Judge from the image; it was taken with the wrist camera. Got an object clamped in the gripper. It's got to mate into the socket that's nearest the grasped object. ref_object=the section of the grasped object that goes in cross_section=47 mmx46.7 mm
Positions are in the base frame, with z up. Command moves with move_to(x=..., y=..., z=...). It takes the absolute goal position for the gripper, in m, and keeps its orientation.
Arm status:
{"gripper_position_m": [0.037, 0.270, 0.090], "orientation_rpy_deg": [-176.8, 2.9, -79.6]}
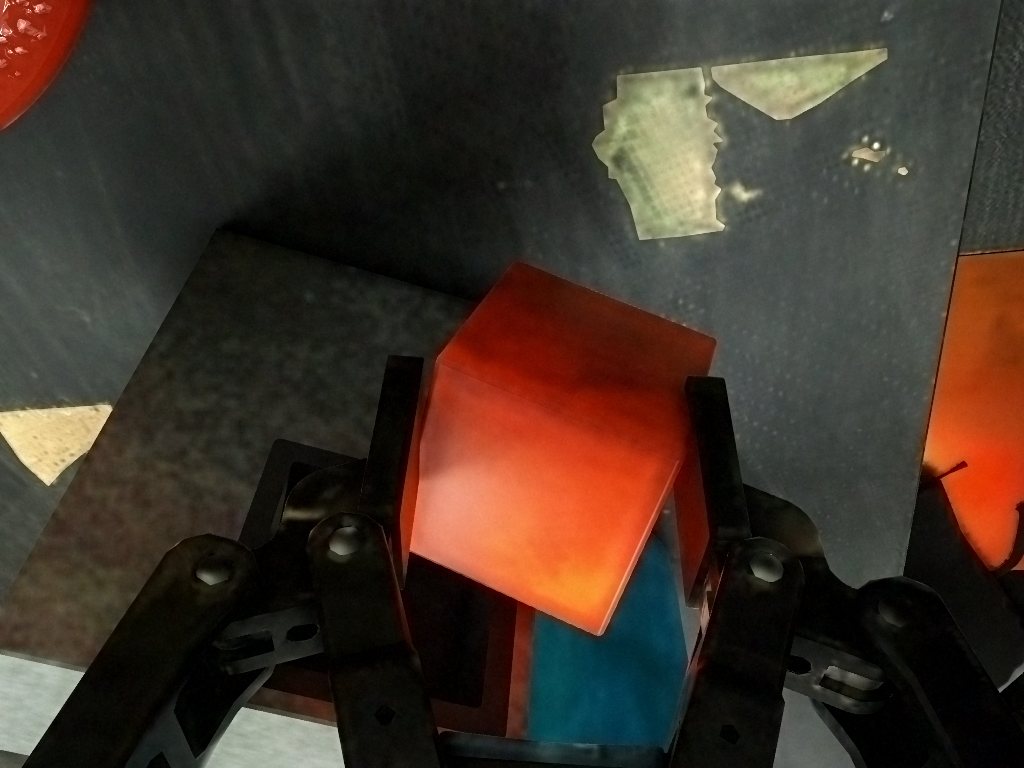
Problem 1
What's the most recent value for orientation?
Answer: [-176.8, 2.9, -79.6]
